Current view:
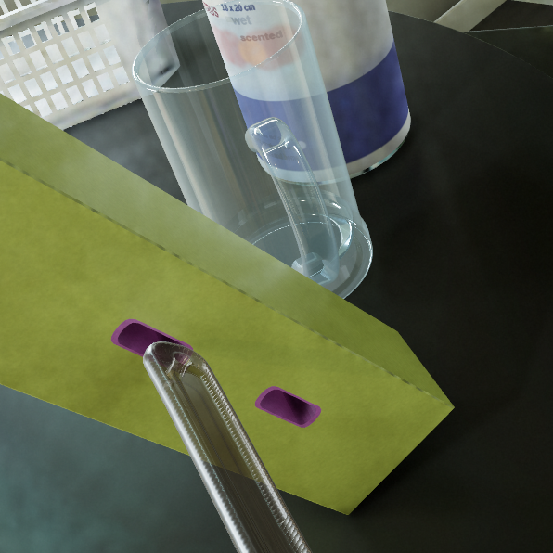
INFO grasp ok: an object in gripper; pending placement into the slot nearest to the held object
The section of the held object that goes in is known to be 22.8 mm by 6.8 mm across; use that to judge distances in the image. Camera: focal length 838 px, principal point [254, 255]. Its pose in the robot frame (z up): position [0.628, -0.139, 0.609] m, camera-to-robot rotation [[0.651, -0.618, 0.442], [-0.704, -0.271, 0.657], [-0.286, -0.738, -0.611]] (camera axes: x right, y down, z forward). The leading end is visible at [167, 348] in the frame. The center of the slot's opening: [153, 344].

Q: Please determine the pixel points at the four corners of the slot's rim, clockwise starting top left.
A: [131, 319], [191, 348], [174, 368], [113, 341]

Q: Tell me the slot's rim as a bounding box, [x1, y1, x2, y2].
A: [113, 319, 191, 368]

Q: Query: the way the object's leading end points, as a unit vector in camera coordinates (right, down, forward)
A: [-0.38, -0.49, 0.78]

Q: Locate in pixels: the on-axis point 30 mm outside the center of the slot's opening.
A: [175, 405]

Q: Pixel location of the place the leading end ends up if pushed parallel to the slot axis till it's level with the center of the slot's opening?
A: [164, 340]

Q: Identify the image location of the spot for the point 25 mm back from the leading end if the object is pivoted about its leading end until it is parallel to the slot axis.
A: [187, 399]

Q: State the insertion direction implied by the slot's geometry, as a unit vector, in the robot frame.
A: [0.47, 0.88, 0.00]

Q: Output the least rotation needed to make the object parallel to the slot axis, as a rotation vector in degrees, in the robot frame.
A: [0, 0, -4]

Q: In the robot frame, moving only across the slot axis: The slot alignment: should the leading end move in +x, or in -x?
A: -x

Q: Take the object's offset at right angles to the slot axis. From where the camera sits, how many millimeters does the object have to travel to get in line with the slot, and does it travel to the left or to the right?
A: 4.0 mm, to the left

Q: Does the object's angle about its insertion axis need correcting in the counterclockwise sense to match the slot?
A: No.

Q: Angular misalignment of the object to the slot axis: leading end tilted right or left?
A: left

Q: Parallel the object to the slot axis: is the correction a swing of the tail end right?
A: no

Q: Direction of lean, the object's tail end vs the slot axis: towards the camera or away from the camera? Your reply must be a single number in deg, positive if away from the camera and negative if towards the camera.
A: -1

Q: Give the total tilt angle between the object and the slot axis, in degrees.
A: 4
